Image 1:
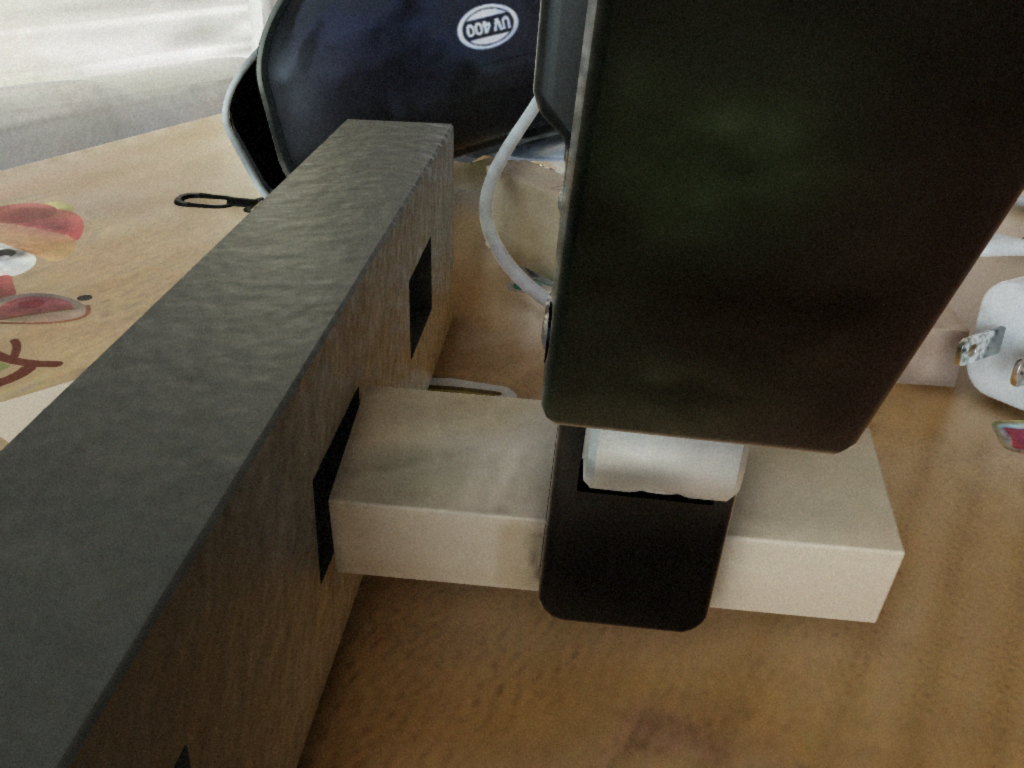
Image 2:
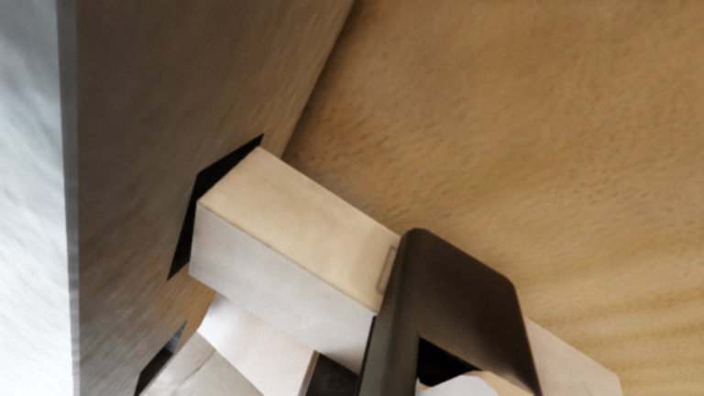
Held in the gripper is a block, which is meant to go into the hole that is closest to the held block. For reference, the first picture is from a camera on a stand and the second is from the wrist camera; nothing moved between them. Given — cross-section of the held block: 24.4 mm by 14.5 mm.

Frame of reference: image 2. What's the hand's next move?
Turn the block 12 degrees clockwise, as seen from its tail end. Then push it straight in.

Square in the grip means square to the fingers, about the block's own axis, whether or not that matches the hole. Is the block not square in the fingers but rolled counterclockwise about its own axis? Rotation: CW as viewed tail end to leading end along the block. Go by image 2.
Yes
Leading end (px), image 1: [351, 475]
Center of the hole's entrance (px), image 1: [340, 479]
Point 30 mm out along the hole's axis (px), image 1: [547, 494]
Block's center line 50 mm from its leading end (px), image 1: [698, 506]
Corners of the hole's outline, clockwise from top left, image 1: [358, 385], [363, 479], [320, 585], [312, 480]
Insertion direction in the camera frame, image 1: [-1.00, -0.06, 0.06]
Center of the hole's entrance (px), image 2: [215, 207]
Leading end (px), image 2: [220, 213]
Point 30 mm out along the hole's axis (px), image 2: [357, 300]
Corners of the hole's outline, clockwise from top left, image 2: [197, 172], [265, 132], [225, 228], [166, 282]
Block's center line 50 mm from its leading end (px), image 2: [456, 359]
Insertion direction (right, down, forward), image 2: [-0.83, -0.55, -0.05]
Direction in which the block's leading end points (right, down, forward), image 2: [-0.84, -0.54, -0.07]
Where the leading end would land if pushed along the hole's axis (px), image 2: [213, 208]
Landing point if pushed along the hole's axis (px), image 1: [341, 474]

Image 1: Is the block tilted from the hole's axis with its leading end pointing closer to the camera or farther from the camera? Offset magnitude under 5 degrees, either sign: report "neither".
neither

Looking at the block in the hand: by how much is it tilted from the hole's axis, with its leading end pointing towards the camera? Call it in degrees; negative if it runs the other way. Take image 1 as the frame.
1
